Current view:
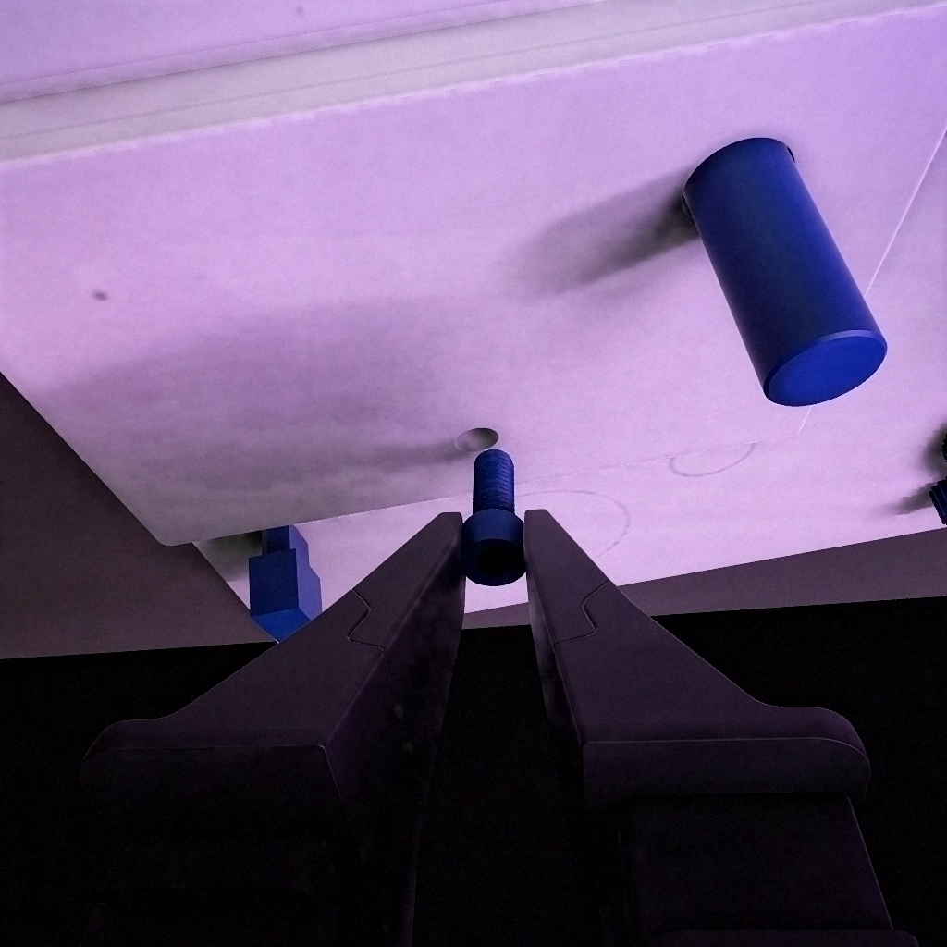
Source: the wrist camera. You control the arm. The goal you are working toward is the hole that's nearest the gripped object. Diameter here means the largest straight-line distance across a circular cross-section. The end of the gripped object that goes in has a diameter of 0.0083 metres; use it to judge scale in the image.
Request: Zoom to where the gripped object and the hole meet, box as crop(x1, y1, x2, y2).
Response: crop(380, 390, 600, 610)
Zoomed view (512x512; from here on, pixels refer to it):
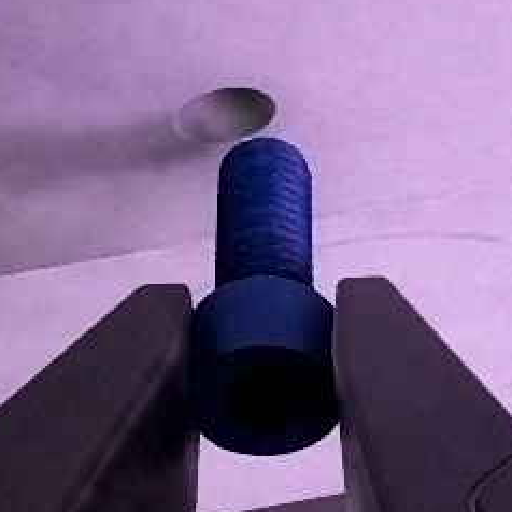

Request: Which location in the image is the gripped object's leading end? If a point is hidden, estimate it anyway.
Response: [264, 172]

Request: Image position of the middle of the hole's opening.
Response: [225, 117]

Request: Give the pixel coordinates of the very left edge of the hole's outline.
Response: [175, 127]

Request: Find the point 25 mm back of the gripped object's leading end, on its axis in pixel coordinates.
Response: [267, 376]

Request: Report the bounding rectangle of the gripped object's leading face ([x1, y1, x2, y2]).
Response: [218, 136, 311, 207]

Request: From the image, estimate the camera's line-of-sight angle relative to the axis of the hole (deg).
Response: 58 degrees

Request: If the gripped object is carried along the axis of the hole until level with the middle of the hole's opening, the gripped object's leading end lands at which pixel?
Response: [252, 112]

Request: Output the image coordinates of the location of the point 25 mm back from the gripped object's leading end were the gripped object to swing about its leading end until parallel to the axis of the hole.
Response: [316, 432]

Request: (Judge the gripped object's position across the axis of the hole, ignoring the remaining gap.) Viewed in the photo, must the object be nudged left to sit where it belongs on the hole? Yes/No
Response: Yes

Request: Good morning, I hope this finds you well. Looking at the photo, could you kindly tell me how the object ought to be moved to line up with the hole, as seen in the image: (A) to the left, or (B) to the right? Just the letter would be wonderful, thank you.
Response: A

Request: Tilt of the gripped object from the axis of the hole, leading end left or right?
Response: Right

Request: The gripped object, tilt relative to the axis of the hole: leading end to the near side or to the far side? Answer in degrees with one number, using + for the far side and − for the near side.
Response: 21
